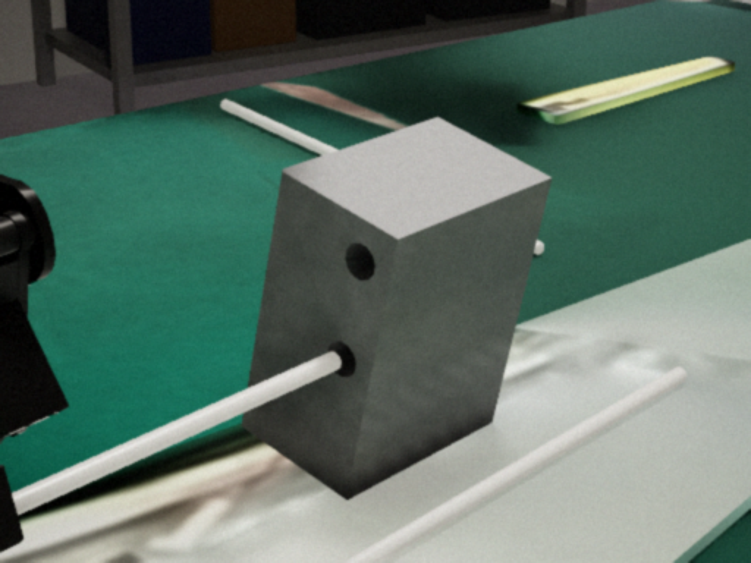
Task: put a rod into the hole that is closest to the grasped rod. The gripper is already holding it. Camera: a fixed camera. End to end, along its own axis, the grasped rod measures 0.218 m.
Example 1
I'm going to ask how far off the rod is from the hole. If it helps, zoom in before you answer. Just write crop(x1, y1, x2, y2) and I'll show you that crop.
crop(250, 280, 400, 430)
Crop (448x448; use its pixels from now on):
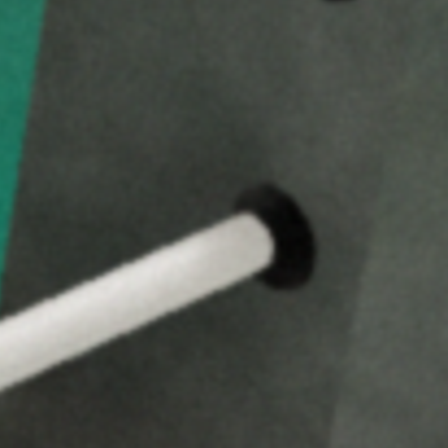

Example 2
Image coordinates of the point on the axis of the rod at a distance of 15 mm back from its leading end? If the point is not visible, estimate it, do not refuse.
(123, 300)

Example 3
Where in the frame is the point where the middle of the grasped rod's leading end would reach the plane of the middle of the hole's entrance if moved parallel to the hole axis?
(271, 232)

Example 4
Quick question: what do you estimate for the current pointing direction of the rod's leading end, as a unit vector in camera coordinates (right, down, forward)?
[0.70, -0.29, 0.65]

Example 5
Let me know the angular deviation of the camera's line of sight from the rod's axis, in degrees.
51

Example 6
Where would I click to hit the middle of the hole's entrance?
(273, 237)

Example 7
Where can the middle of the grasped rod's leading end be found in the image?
(258, 238)

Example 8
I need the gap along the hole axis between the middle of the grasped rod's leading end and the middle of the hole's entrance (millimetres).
1.6
